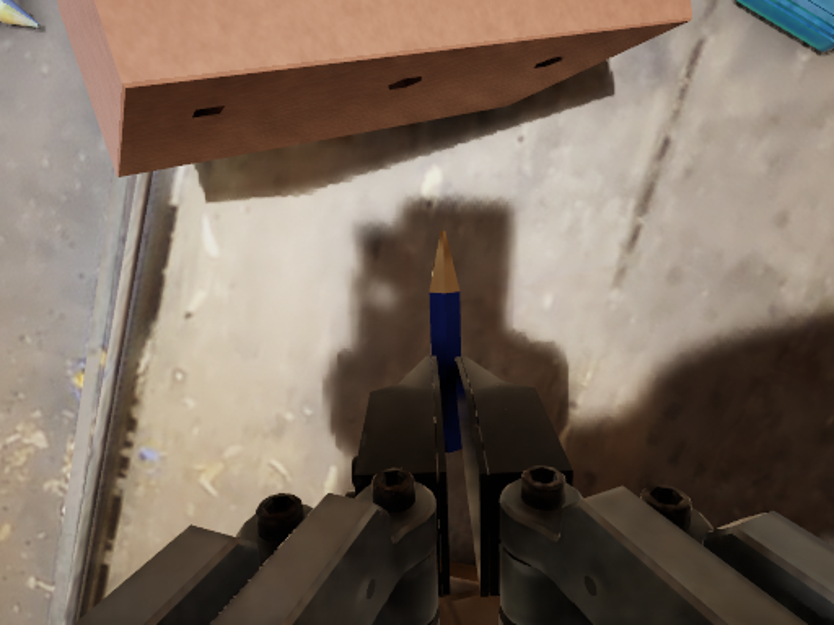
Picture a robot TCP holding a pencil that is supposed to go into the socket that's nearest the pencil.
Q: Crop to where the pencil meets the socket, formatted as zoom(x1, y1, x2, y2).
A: zoom(180, 0, 590, 410)
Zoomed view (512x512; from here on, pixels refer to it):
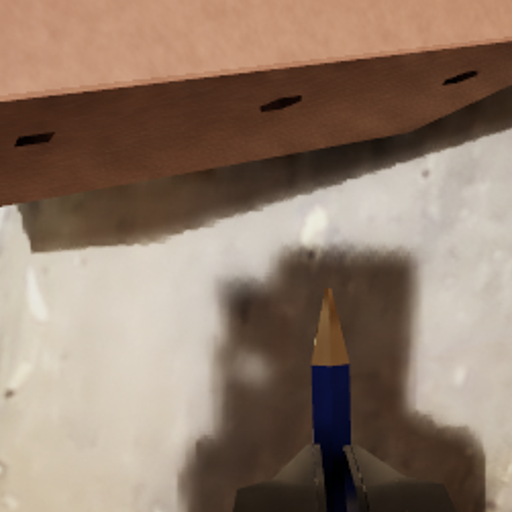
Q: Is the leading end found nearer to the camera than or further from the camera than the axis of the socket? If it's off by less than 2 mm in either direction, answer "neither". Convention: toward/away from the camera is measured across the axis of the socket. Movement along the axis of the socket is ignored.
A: Nearer
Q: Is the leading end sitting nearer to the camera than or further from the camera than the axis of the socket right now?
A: Nearer
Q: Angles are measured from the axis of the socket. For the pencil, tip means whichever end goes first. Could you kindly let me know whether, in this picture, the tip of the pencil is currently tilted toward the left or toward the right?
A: The tip is tilted toward the right.
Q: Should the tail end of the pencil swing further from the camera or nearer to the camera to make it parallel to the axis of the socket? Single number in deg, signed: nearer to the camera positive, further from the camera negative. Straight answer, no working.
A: +1
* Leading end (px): [328, 288]
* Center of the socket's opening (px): [280, 103]
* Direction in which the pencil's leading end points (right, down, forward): [-0.03, -0.98, -0.21]
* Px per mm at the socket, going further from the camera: 1.2
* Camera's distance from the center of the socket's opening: 14.1 cm
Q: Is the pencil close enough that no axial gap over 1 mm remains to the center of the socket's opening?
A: No
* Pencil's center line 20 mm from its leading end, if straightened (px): [354, 394]
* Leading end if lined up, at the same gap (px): [326, 286]
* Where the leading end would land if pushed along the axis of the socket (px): [278, 91]
